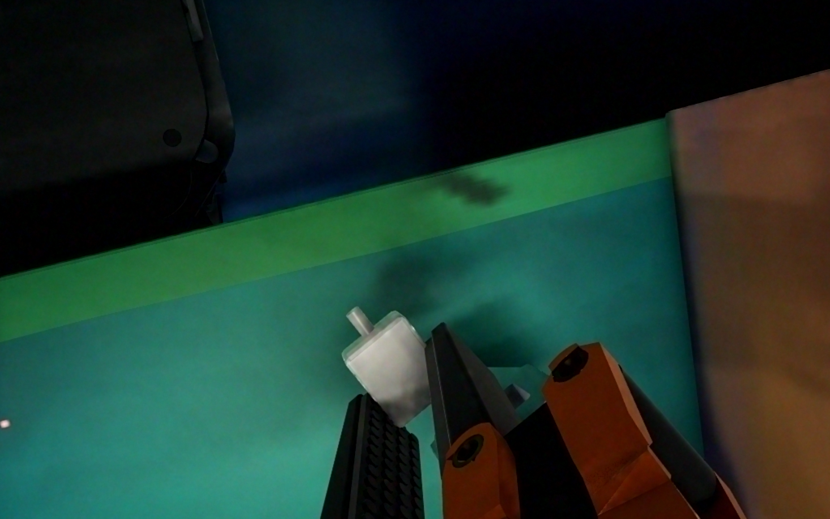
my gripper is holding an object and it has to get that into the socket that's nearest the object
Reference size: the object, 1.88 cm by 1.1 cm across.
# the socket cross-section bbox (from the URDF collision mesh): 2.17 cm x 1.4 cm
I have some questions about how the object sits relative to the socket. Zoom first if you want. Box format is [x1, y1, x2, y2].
[290, 229, 580, 519]
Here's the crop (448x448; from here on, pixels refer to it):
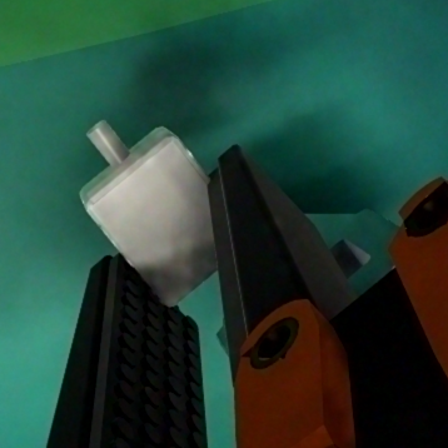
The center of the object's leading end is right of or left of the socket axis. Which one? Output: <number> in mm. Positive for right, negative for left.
-11.9
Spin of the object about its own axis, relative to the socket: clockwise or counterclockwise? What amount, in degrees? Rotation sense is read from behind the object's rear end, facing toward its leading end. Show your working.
Across its leading end, its midline runs from (163, 302) to (249, 231)
Matched to the socket, that would run from (163, 302) to (249, 231)
So it's rolled about 0°
Answer: 0 deg
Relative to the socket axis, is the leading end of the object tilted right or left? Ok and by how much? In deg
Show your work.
Leading end at (206, 266)
30 mm back along its center line: (97, 130)
If it were straight, that would be at (98, 129)
The difference has a component of 1.1 px left
At about 6.14 px/mm, that's 1.1 / 6.14 = 0.2 mm
Its rear end leans asin(0.2 / 30) = 0° that way
Answer: 0 deg
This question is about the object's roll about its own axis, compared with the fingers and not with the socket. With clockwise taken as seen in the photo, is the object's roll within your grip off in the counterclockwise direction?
Yes
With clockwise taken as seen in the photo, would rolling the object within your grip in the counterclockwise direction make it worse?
Yes
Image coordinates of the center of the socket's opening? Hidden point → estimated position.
(310, 287)
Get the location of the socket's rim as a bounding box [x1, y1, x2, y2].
[251, 237, 372, 341]
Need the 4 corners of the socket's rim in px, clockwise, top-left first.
(251, 314), (343, 237), (372, 257), (273, 341)
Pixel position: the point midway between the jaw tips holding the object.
(204, 257)
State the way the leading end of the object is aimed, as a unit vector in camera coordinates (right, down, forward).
[0.60, 0.78, 0.17]
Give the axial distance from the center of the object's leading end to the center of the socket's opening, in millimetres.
15.0
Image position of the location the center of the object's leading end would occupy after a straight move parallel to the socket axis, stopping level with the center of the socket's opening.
(258, 332)
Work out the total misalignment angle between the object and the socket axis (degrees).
1
